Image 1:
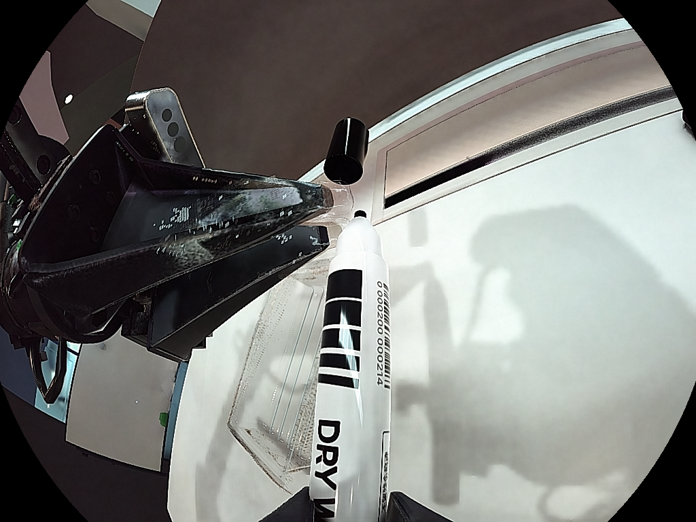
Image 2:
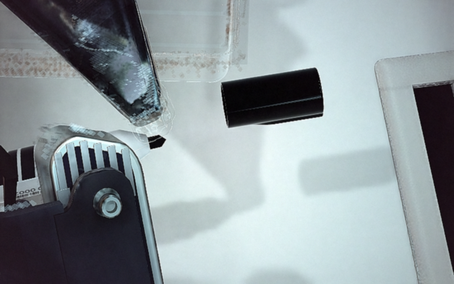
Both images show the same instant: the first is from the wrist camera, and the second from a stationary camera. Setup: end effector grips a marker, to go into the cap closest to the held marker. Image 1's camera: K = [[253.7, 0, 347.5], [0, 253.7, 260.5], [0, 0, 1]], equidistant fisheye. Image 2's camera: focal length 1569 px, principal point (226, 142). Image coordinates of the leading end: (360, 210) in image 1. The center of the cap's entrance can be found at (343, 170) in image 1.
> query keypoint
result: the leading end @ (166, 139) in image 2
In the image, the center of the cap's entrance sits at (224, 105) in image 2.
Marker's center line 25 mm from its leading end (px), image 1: (358, 275)
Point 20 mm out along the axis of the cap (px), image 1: (335, 208)
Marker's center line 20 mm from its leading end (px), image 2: (105, 153)
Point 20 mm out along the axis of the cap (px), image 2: (162, 115)
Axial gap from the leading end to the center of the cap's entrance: 20.0 mm
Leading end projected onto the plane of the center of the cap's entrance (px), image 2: (227, 129)
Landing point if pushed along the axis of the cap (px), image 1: (364, 172)
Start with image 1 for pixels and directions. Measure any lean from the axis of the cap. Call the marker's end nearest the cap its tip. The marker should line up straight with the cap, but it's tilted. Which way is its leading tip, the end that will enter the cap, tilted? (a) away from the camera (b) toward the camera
a
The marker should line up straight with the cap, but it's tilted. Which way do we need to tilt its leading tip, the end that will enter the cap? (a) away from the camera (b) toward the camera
b
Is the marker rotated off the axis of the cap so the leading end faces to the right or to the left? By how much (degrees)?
3° left
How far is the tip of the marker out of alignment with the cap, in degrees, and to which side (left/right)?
3 degrees, left
